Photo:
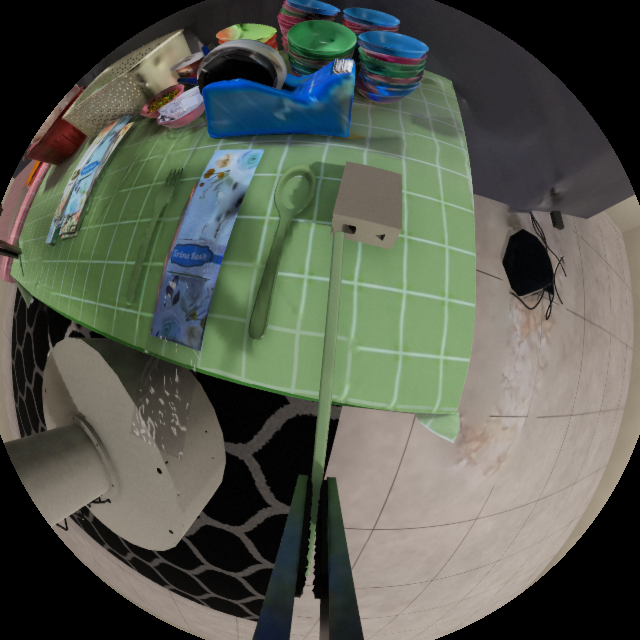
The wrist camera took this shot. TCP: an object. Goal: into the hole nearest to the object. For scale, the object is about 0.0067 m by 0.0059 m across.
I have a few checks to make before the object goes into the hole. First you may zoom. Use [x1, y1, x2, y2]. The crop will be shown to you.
[300, 190, 400, 290]
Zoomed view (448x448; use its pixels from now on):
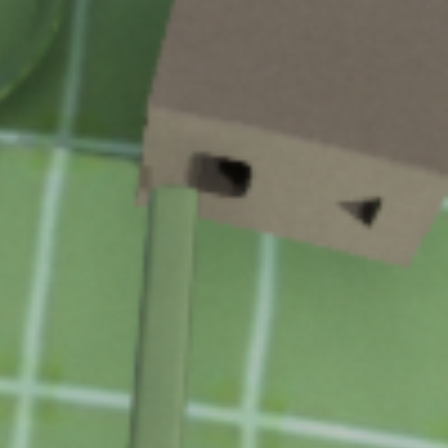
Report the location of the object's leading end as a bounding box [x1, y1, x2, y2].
[149, 181, 199, 211]
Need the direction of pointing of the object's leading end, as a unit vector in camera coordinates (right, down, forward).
[0.10, -0.93, 0.36]
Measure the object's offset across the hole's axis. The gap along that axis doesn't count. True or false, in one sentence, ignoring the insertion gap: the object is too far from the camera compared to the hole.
False, it is not too far from the camera.
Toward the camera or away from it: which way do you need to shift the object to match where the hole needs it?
Away
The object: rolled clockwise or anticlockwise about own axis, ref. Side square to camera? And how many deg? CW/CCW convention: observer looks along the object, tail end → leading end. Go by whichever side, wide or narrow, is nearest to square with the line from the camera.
Can't tell exactly from this view: probably between 22° clockwise and 14° anticlockwise. A closer look or another angle would help.
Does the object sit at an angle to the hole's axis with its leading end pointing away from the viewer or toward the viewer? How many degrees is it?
4° away
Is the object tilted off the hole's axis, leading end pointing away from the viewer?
yes
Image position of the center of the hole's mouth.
(217, 176)
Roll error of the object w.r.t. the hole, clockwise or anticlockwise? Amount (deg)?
Hard to tell from this view: probably between 19° clockwise and 17° anticlockwise. I'd look again from closer, or from another side.
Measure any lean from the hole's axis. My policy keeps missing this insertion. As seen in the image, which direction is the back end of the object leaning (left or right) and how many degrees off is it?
Right, 6 degrees
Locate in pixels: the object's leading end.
(174, 196)
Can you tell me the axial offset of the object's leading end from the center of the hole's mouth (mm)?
8.2
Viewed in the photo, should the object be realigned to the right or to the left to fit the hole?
Right
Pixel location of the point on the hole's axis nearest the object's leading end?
(209, 219)
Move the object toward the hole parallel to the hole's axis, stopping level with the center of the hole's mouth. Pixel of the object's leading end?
(184, 153)
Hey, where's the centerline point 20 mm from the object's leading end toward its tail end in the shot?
(166, 312)
